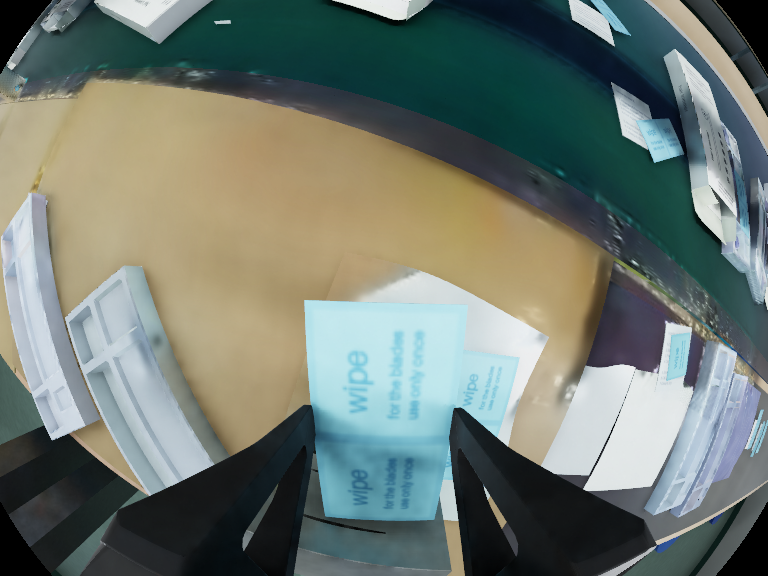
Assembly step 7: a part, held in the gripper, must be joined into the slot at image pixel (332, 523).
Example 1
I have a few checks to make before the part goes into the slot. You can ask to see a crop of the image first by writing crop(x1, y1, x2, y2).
crop(180, 196, 560, 576)
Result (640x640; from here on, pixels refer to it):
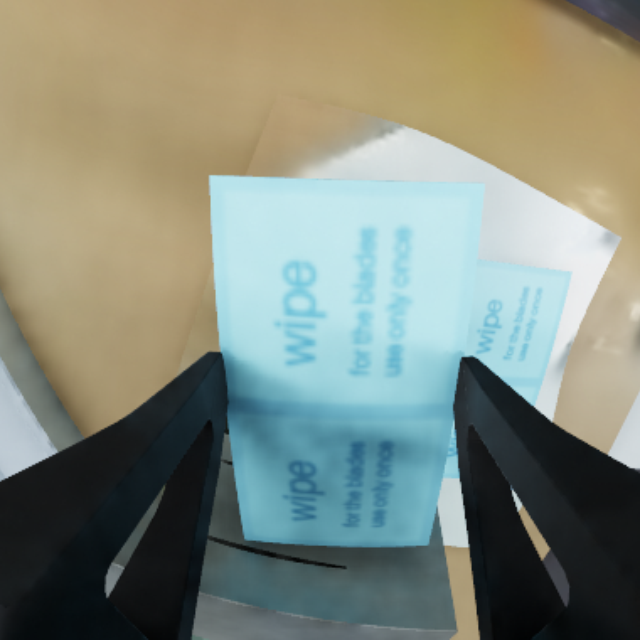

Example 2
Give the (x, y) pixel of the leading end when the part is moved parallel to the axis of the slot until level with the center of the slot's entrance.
(328, 558)

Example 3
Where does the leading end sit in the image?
(336, 545)

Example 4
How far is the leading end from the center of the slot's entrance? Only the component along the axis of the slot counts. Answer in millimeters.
7.5 mm

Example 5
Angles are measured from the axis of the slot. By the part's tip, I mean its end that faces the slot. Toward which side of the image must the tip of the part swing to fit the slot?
Left

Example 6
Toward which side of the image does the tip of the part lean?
Right

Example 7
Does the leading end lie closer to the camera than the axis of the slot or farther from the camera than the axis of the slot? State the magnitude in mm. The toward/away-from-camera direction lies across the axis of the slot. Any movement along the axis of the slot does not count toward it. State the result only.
8.4 mm farther

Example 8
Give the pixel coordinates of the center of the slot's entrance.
(256, 551)

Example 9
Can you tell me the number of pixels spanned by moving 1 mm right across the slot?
3.6

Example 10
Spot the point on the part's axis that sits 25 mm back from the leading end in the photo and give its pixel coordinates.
(337, 491)

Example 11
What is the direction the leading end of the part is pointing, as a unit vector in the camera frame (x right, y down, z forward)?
[-0.03, 0.98, 0.19]

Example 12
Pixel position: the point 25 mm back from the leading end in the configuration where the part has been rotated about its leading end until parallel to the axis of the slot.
(365, 495)

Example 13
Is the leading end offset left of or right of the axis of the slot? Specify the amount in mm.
19.0 mm right

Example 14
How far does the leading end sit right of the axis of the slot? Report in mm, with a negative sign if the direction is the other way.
19.0

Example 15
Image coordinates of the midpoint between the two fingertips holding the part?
(341, 378)
